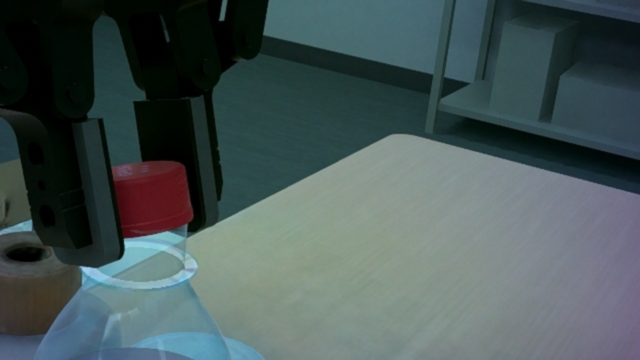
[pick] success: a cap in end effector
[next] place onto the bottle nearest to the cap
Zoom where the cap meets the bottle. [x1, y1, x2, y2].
[30, 100, 240, 310]
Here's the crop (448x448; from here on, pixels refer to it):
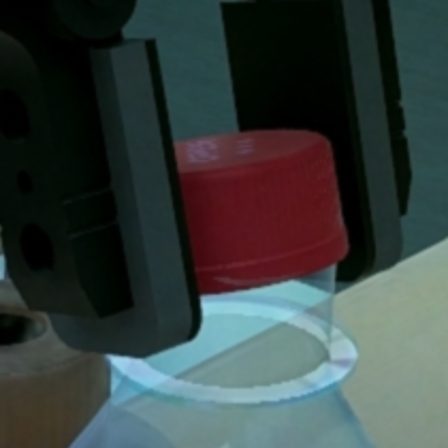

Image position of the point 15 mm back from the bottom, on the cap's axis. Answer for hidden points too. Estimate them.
[218, 150]

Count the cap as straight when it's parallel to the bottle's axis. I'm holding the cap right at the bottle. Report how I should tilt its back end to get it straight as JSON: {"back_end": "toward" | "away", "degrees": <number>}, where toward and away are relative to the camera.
{"back_end": "toward", "degrees": 11}

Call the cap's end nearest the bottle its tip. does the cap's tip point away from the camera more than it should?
no

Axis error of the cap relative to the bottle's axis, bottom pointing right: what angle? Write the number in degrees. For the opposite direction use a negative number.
11

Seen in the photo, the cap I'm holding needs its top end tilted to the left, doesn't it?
No

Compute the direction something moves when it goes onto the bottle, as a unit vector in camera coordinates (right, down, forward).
[-0.11, 0.93, 0.35]

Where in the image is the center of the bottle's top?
[233, 343]

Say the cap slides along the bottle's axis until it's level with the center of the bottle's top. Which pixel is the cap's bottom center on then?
[231, 337]

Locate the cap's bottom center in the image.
[235, 265]
